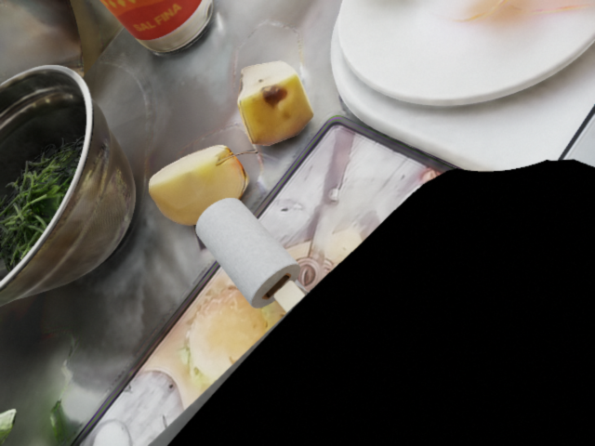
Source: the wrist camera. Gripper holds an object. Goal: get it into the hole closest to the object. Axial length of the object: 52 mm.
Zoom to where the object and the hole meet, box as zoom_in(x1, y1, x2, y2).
zoom_in(230, 240, 330, 340)
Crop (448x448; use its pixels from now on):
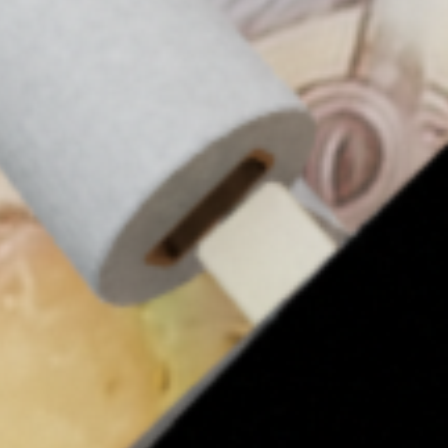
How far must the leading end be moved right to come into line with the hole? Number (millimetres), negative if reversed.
-1.6
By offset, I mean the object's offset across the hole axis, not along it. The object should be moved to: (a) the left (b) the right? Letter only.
a
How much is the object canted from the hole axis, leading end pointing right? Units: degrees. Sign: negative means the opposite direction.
1
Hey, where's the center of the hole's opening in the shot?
(211, 209)
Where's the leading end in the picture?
(236, 214)
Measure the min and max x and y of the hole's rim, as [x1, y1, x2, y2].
[149, 155, 270, 261]
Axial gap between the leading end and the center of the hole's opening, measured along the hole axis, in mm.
2.3 mm
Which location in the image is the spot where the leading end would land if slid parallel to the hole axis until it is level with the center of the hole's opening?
(223, 199)
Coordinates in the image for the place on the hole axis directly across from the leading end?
(224, 224)
